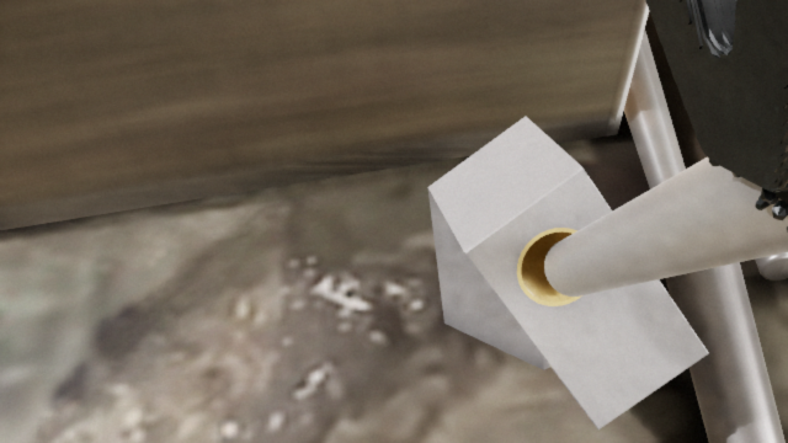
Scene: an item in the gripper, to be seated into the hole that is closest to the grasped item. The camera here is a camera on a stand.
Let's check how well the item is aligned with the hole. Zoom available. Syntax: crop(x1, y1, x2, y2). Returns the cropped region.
crop(418, 60, 788, 430)
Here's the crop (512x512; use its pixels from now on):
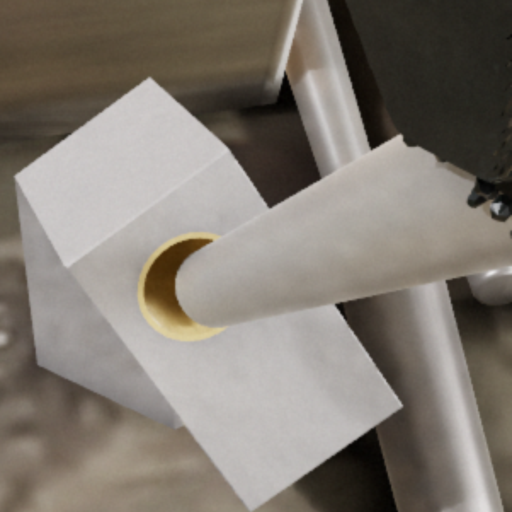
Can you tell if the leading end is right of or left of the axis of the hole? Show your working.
Leading end at [211, 288], hole at [194, 287]
Gap along the axis ≈ 9.5 mm
Pushed straight in, it lands at [191, 263]
Its miss has a component of 4.3 px left
Scale that way ≈ 7.13 px/mm
Offset = 4.3 / 7.13 = 0.6 mm
Answer: Left
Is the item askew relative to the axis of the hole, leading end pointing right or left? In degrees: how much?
3° left
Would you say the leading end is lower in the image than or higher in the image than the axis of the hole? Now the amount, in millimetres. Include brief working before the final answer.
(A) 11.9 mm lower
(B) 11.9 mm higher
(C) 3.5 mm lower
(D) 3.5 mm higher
Leading end at [211, 288], hole at [194, 287]
Gap along the axis ≈ 9.5 mm
Pushed straight in, it lands at [191, 263]
Its miss has a component of 23.9 px up in the image
Scale that way ≈ 6.89 px/mm
Offset = 23.9 / 6.89 = 3.5 mm
Answer: D
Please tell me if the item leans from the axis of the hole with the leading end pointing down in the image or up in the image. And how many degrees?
28° down
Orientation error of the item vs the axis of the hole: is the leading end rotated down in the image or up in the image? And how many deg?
28° down
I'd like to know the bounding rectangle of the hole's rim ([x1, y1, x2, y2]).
[143, 237, 244, 335]
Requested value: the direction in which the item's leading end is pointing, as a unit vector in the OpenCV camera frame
[-0.16, 0.17, 0.97]
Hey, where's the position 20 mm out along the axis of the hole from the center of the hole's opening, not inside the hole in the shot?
[238, 344]
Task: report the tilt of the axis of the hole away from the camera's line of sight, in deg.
27
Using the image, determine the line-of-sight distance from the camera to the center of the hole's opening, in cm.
20.3 cm
